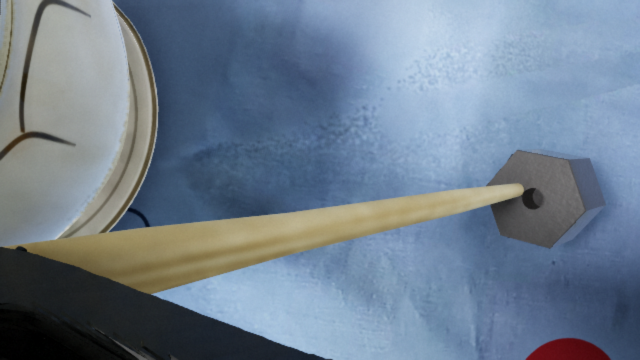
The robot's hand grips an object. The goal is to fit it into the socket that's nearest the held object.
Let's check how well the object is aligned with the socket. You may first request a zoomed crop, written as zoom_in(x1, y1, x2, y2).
zoom_in(480, 140, 580, 240)
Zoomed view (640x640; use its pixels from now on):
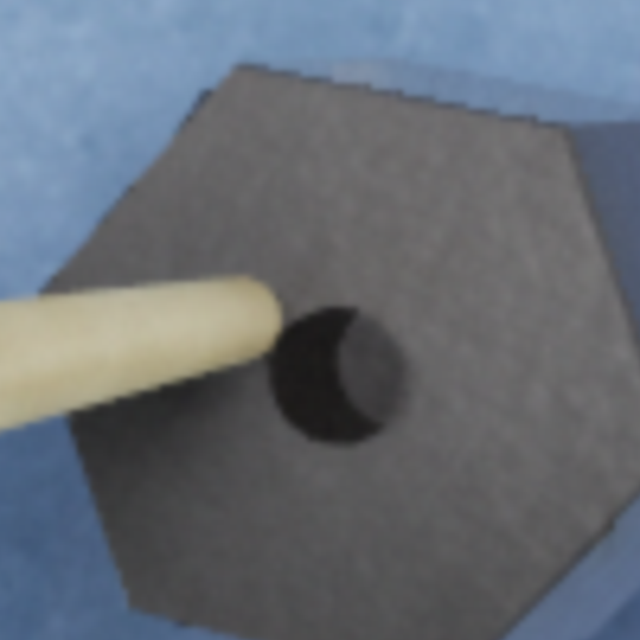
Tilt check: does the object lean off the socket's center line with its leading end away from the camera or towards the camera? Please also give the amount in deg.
away, 2°
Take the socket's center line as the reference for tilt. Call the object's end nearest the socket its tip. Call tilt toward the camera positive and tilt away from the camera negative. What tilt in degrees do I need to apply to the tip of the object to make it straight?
+2°
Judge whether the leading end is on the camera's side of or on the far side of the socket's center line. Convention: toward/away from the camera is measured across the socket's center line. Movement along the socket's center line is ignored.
far side
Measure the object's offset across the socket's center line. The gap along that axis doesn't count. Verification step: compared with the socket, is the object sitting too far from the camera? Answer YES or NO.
YES
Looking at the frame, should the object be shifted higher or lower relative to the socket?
Lower
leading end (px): (248, 317)
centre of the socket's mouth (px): (337, 376)
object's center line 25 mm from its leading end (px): (73, 350)
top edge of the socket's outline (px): (323, 308)
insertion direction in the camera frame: [0.57, -0.04, 0.82]
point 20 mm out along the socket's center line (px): (191, 406)
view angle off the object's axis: 17°
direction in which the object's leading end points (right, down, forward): [0.54, -0.05, 0.84]
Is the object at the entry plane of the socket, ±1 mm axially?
yes
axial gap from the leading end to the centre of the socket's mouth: 1 mm
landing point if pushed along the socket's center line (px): (253, 316)
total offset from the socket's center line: 5 mm
